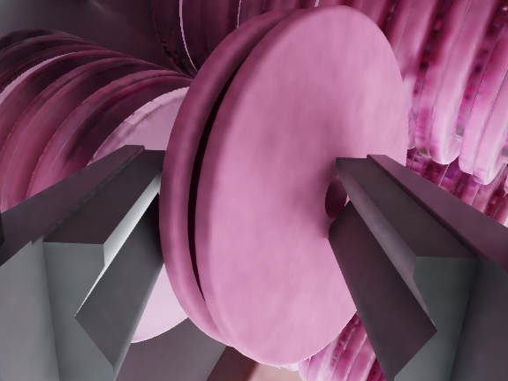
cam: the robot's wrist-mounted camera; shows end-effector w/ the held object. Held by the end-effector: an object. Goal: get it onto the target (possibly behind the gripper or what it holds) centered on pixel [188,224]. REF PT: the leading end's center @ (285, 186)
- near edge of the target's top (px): (88, 188)
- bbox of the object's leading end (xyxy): [156, 10, 362, 342]
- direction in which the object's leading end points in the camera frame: [-0.75, -0.20, 0.62]
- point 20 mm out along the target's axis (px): (235, 251)
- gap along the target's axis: 30.4 mm
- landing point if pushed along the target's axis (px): (203, 149)
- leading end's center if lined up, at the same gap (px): (262, 267)

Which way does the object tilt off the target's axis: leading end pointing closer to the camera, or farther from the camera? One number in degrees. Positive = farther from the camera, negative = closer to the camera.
10

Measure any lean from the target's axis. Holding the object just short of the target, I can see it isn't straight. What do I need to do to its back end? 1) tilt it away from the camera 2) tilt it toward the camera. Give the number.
1

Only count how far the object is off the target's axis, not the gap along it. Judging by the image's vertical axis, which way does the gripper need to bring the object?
Down

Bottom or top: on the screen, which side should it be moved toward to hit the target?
bottom

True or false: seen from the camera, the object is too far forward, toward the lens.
True

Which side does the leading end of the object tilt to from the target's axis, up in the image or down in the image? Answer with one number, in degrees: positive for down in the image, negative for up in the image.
9

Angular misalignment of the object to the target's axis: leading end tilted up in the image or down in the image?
down
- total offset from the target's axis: 25.7 mm
